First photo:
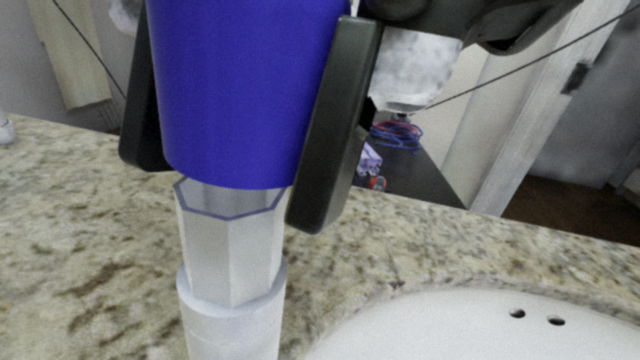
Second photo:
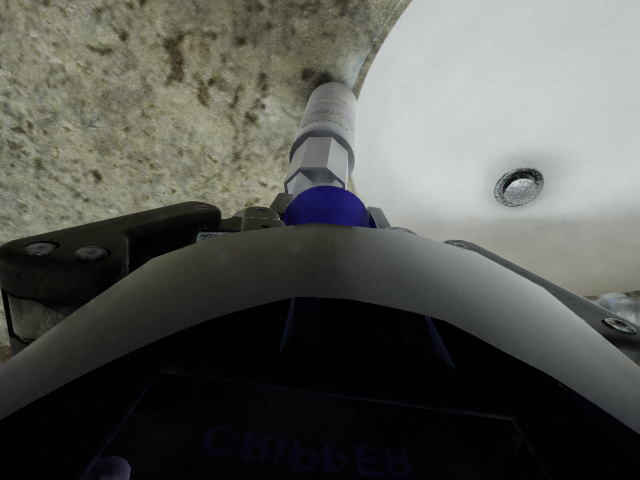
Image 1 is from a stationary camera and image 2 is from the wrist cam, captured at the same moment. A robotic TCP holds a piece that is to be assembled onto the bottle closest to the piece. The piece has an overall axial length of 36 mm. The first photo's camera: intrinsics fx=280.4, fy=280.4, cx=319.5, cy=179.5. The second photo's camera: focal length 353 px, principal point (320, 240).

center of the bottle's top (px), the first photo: (232, 185)
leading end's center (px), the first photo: (250, 148)
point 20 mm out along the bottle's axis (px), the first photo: (231, 115)
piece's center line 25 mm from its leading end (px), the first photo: (255, 28)
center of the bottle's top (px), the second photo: (315, 194)
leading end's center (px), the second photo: (327, 221)
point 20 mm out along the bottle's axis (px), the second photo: (310, 220)
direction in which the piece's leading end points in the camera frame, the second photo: [0.08, -0.63, 0.77]
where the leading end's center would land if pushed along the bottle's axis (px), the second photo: (329, 202)
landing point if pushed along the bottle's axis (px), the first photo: (249, 199)

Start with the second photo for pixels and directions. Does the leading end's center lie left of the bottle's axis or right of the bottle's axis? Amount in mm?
right, 7 mm

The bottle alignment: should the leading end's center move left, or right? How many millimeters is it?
left, 7 mm

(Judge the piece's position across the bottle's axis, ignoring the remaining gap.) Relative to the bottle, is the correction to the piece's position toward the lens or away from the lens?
Toward the lens

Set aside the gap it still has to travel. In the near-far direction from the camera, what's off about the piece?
It's too far from the camera.

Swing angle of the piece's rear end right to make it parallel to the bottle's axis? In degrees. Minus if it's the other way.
-0.3

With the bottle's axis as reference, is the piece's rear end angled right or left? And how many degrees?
right, 0.3°
